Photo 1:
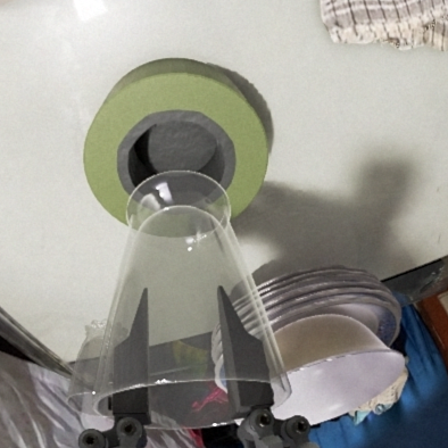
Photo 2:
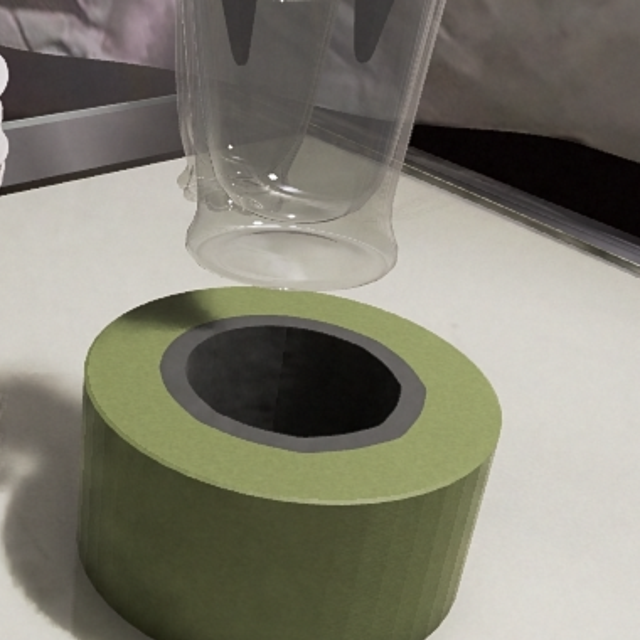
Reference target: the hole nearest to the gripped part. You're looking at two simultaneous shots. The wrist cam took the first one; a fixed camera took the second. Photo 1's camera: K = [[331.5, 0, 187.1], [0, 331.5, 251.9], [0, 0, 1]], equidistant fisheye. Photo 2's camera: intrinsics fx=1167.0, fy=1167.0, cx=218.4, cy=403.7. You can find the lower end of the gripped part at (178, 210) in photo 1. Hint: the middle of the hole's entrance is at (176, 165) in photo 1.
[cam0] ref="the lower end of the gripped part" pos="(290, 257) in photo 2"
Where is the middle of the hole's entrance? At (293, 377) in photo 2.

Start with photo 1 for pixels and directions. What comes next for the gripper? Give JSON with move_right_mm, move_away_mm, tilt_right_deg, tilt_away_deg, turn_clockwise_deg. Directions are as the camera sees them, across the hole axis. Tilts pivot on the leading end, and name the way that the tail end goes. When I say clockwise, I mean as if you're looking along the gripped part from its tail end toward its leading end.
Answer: {"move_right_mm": 0.4, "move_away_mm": -11.5, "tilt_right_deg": 0, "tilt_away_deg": -7, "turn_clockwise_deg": 0}
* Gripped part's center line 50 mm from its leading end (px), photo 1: (183, 284)
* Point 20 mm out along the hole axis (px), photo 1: (177, 182)
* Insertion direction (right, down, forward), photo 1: [-0.06, -0.68, 0.73]
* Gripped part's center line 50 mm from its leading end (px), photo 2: (305, 68)
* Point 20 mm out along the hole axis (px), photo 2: (303, 313)
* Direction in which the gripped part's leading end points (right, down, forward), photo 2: [-0.05, 0.90, 0.43]
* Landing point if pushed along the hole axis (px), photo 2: (276, 357)
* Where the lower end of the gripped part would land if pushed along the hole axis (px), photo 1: (176, 181)
